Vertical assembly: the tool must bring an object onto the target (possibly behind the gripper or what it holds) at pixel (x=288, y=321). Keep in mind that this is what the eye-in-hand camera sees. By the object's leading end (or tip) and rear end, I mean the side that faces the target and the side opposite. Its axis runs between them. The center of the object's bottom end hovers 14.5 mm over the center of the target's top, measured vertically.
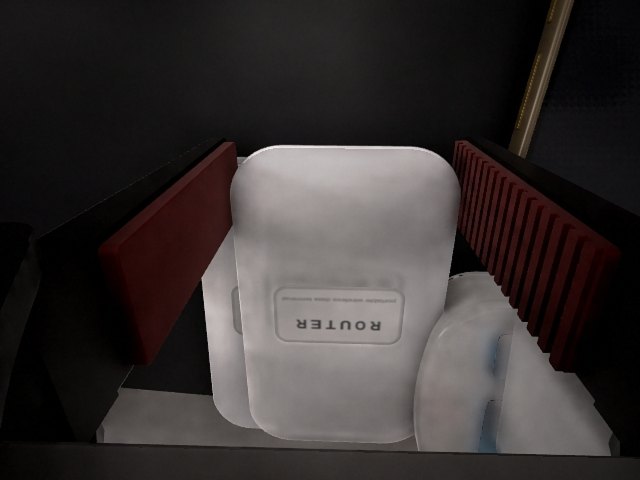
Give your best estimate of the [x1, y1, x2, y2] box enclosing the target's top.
[196, 179, 376, 433]

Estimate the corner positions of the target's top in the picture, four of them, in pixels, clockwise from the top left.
(196, 179), (376, 182), (361, 433), (221, 427)

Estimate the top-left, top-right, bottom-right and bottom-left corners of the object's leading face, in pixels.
(225, 144), (468, 146), (422, 442), (252, 436)

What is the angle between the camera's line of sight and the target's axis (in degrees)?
33 degrees

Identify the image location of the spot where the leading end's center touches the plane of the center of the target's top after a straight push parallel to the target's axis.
(340, 296)

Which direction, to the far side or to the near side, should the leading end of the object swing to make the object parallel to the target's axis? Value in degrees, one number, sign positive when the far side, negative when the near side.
4

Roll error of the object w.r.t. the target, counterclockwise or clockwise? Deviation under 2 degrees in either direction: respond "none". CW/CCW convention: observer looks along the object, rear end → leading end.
none

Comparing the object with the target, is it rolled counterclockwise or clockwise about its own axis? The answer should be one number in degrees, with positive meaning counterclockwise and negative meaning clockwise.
0

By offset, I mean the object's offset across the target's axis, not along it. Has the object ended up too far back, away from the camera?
No

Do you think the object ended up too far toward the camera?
Yes

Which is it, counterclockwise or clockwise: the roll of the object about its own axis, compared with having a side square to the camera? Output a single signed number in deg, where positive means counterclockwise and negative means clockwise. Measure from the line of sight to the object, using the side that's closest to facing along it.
-2

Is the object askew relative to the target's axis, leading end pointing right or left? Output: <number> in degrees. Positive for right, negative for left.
0
